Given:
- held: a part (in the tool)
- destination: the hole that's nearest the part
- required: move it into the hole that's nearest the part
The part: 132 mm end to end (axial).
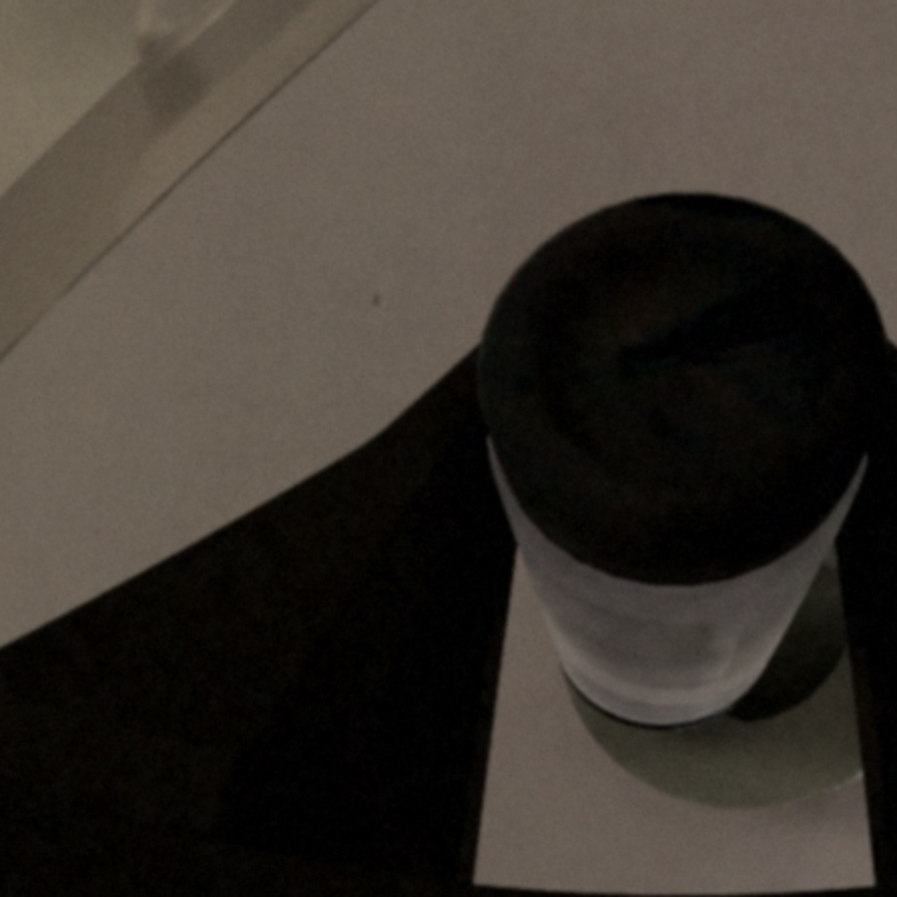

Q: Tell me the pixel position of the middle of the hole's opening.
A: (741, 621)

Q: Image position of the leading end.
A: (663, 630)

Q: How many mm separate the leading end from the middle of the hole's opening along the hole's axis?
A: Hard to tell from nearly end-on: roughly 0 to 19 mm. A side view would settle it.

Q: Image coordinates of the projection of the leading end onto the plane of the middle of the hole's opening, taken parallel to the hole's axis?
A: (679, 636)

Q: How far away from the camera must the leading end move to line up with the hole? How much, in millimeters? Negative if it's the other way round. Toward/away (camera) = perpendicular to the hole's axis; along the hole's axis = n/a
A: -11

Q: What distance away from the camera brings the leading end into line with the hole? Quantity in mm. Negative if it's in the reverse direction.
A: -11

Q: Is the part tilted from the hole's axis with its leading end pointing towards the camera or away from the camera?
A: Away

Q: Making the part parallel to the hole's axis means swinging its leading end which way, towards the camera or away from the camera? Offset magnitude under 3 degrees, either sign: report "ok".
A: Towards
